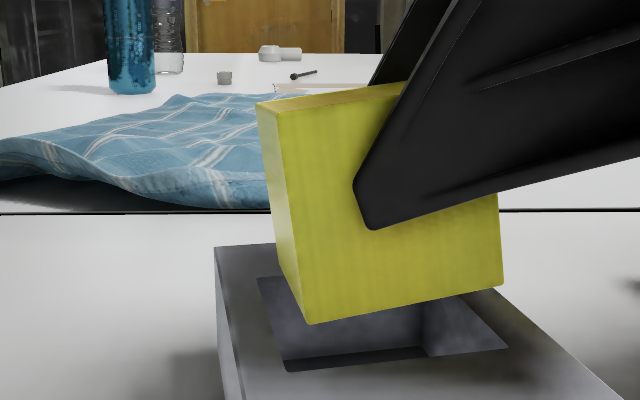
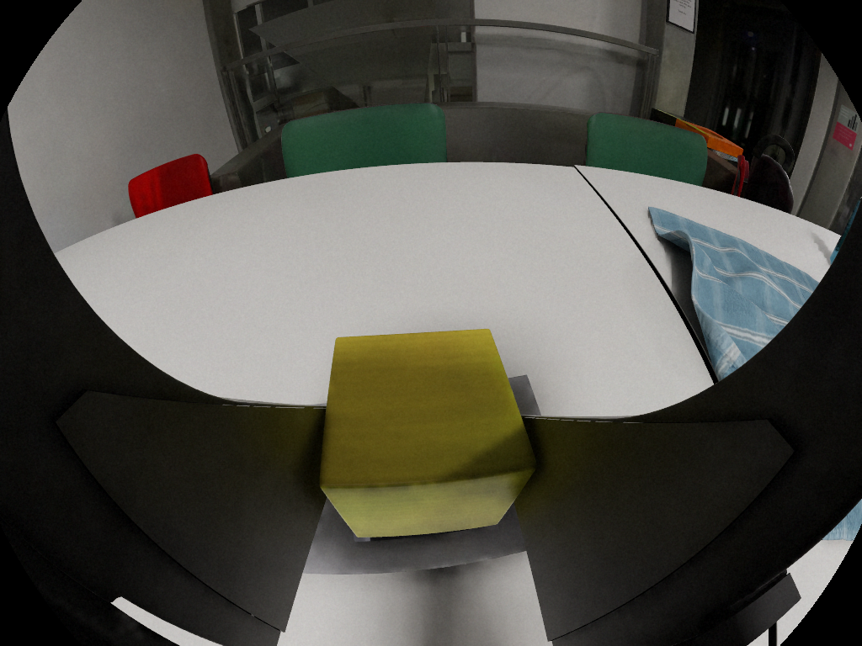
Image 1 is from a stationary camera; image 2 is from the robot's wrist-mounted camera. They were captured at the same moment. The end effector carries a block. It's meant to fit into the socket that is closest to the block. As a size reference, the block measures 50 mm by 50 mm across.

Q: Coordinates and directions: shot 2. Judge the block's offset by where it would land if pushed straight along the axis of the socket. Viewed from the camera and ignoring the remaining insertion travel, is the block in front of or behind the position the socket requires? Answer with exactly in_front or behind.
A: in_front

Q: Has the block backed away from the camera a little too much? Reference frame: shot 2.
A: No

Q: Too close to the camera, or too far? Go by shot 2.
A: Too close.

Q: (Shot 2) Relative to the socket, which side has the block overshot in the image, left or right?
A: Right

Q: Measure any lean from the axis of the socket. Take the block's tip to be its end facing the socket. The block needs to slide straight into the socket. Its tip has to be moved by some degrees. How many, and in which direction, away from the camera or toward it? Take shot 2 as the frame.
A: 6 degrees, away from the camera.

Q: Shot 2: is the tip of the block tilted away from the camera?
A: no

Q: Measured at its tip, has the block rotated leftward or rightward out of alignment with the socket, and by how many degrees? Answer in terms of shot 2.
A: Leftward, 6°

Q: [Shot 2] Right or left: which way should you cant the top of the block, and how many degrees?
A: Left, 6 degrees
